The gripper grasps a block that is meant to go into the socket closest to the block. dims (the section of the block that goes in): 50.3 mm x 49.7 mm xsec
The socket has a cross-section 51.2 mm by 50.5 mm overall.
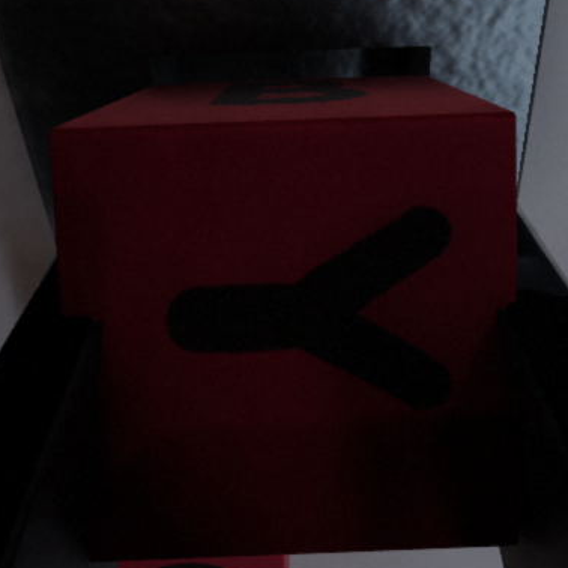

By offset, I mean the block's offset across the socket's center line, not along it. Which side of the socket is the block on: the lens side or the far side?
the far side
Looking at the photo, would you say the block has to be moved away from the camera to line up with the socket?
No
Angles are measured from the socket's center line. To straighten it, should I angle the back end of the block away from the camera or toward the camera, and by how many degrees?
Away from the camera, 26 degrees
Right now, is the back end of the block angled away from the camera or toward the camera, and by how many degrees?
Toward the camera, 26 degrees
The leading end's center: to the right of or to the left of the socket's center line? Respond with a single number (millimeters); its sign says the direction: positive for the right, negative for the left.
-0.2
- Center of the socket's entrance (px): (295, 163)
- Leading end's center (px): (295, 212)
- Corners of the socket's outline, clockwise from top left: (148, 57), (431, 45), (418, 251), (184, 260)
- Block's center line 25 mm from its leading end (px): (294, 260)
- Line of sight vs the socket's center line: 38 degrees
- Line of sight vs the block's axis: 16 degrees
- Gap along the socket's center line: 11.5 mm
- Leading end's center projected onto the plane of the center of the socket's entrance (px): (295, 173)
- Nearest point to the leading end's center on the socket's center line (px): (296, 201)
